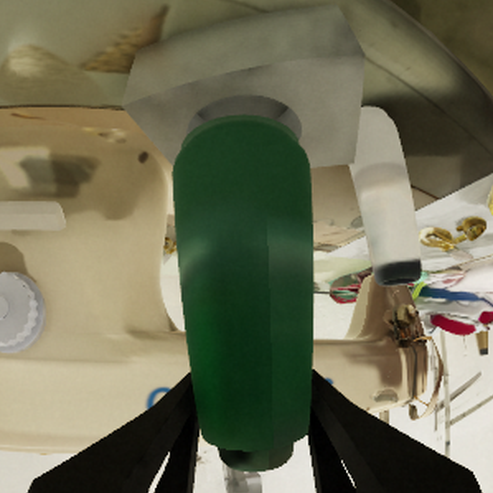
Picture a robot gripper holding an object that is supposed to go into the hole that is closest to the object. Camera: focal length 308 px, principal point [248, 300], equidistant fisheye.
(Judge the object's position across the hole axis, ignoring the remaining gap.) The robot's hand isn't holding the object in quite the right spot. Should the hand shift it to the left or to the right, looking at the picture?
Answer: It should shift it to the right.

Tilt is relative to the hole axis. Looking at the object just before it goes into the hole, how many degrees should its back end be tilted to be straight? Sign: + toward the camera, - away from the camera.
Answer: +3.6°

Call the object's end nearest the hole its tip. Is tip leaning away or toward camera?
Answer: toward

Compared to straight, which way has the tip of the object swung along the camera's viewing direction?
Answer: Toward the camera

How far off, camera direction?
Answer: 15.9 mm too close to the camera.

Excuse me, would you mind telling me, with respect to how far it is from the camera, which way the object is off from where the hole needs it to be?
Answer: Too near the camera
